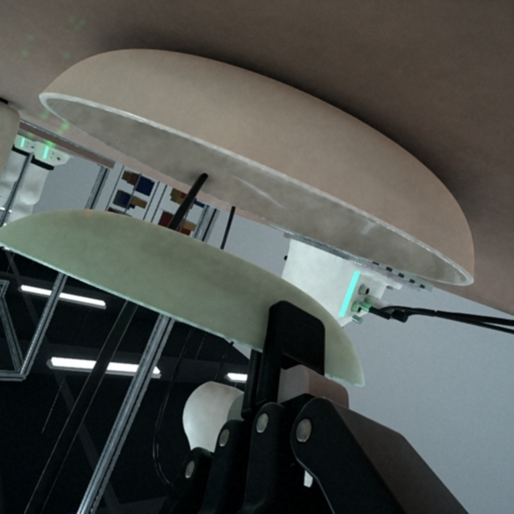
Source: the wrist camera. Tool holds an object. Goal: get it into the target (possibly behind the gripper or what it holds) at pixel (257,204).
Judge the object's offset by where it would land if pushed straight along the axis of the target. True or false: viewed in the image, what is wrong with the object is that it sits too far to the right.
False
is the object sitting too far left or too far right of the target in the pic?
too far left
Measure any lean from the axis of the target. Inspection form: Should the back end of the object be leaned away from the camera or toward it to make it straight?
The back end should be leaned 12° away from the camera.
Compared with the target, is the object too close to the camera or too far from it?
Too far
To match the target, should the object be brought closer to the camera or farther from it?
Closer
